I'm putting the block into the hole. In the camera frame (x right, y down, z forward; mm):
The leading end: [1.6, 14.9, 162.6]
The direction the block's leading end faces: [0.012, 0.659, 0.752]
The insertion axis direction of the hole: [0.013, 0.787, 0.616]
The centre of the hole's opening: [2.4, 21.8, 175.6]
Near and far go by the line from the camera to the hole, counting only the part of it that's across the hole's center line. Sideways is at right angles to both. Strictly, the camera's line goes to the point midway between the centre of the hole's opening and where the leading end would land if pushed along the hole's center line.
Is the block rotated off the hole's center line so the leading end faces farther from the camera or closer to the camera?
Farther
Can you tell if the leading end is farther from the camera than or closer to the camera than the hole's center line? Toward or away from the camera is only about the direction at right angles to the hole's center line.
Closer
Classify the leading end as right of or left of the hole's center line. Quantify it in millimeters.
1 mm left
